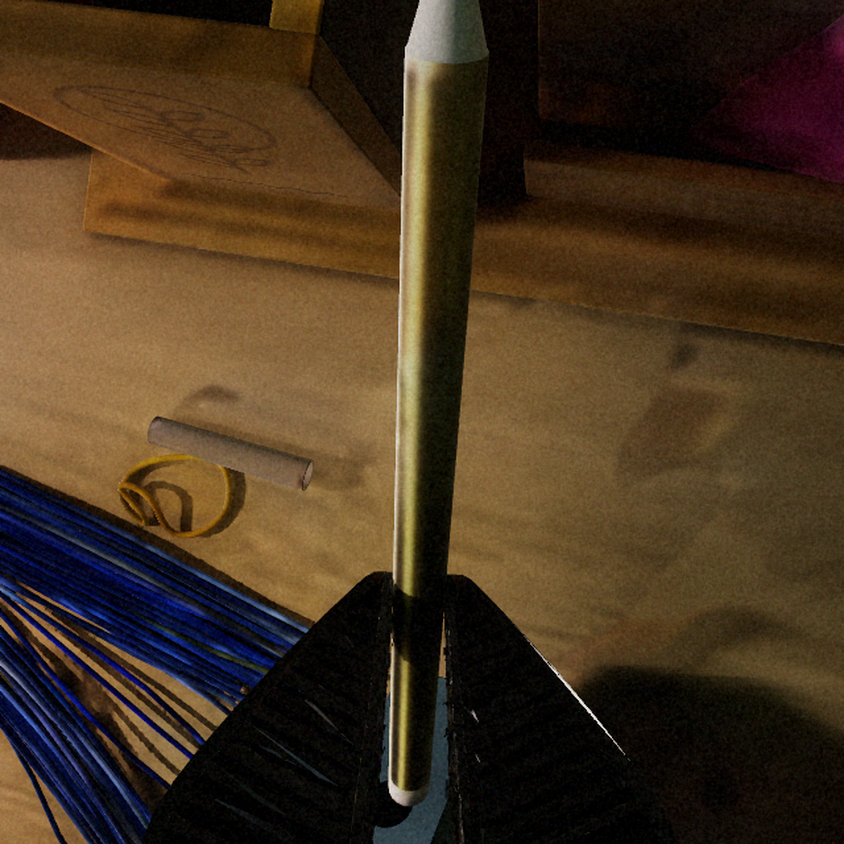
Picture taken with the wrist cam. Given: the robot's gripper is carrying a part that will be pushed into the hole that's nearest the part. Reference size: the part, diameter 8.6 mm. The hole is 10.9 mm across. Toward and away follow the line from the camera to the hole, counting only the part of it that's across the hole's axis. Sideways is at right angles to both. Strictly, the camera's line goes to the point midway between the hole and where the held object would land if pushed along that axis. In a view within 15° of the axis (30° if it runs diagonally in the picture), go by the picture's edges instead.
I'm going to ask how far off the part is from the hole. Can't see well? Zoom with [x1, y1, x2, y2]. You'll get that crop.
[320, 654, 510, 844]
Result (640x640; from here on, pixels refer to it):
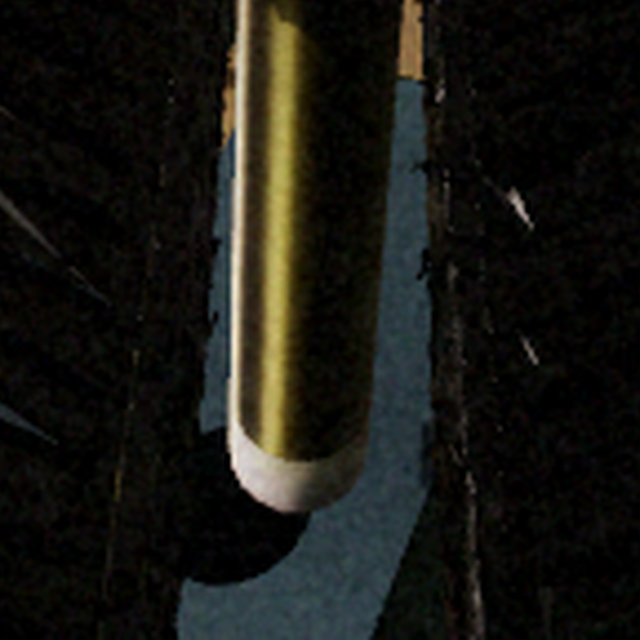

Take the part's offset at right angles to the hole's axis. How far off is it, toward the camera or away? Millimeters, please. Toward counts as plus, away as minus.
+2.1 mm

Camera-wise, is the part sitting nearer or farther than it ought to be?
nearer

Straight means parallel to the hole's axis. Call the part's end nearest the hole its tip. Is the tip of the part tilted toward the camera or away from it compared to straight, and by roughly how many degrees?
Away from the camera, 8°

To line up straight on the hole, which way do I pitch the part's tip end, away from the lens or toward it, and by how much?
Toward the lens, 8°

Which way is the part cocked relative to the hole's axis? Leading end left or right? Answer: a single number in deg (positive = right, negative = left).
-12

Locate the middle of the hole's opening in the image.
(231, 502)

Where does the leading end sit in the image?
(298, 452)

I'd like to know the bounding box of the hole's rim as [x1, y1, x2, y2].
[149, 423, 313, 585]

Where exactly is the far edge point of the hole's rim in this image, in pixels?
(203, 432)

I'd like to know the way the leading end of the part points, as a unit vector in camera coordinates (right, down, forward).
[-0.04, 0.77, 0.64]

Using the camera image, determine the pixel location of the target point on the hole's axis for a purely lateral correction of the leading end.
(213, 460)

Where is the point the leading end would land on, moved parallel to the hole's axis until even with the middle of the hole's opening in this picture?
(315, 494)

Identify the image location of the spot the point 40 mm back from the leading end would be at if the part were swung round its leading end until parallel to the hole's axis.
(137, 51)
